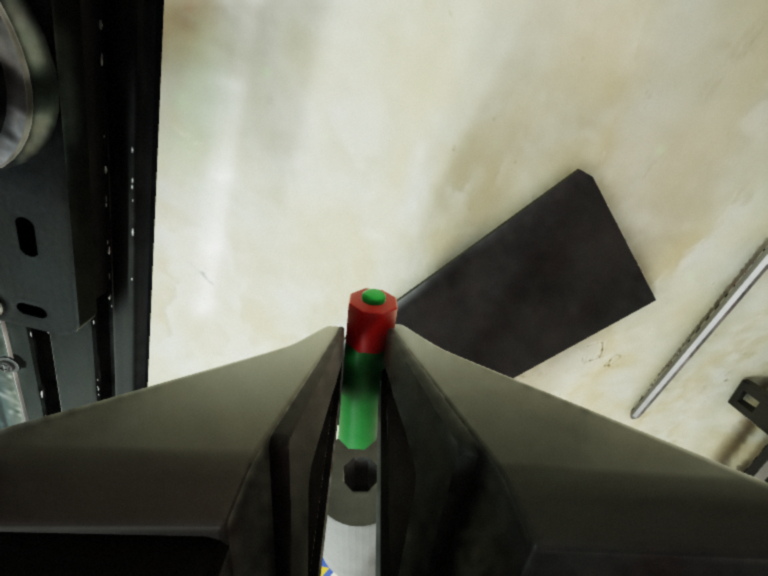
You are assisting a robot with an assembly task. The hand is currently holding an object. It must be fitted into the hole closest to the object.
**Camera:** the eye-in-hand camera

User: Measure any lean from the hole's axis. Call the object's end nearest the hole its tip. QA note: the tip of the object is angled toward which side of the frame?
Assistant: Left
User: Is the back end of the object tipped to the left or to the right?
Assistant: right
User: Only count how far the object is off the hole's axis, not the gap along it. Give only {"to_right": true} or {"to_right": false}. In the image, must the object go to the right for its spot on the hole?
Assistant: {"to_right": true}
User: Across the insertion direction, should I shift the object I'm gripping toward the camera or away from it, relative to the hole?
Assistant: I should shift it away from the camera.
